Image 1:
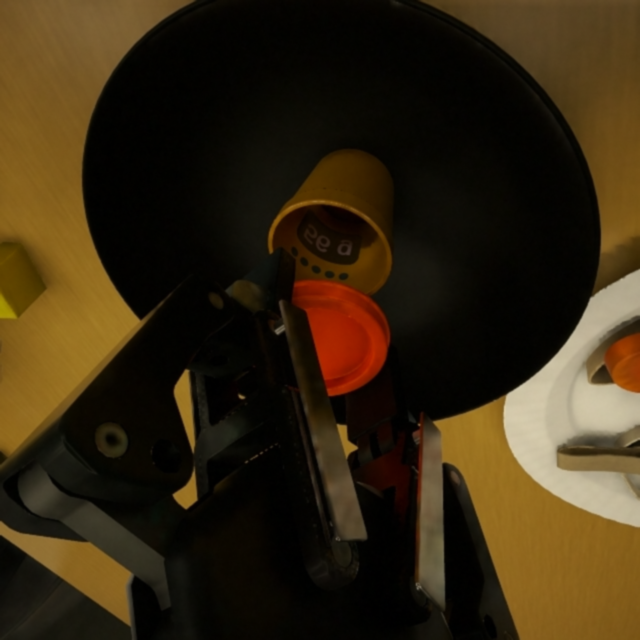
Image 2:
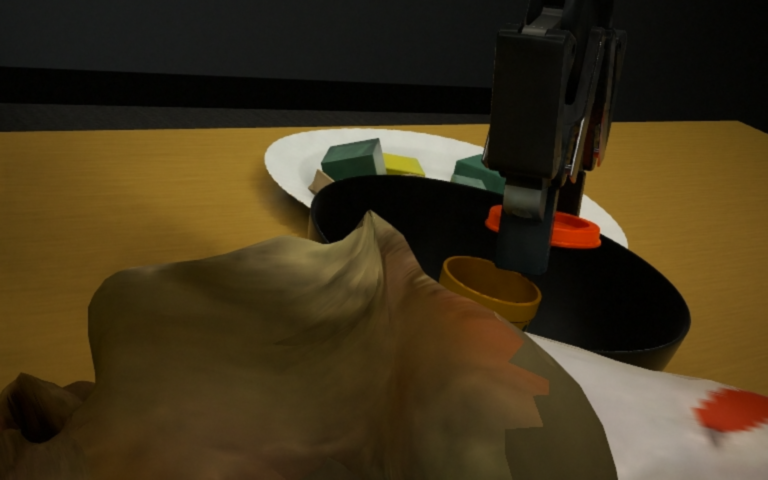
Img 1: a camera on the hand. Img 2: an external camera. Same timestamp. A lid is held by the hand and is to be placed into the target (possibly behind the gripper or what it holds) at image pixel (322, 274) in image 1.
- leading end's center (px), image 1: (316,336)
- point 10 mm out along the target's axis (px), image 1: (316,293)
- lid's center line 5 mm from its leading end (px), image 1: (316,346)
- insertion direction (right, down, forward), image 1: [0.20, -0.67, 0.72]
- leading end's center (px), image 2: (542,235)
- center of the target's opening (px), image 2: (500,257)
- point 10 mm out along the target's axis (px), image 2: (507,236)
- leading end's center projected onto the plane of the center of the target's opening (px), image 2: (535,259)
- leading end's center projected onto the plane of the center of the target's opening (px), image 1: (323,314)

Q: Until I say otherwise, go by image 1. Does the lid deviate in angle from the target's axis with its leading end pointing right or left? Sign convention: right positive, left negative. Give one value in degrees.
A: -11

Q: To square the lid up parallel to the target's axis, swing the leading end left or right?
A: right

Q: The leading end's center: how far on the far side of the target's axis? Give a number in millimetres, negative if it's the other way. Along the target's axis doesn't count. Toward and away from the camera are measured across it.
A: 18

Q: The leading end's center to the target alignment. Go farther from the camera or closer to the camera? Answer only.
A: closer

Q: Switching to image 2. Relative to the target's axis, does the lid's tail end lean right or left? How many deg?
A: 6° left

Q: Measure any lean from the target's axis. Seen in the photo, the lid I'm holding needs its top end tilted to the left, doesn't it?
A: No

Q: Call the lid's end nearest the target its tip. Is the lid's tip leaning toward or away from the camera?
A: It's leaning toward the camera.
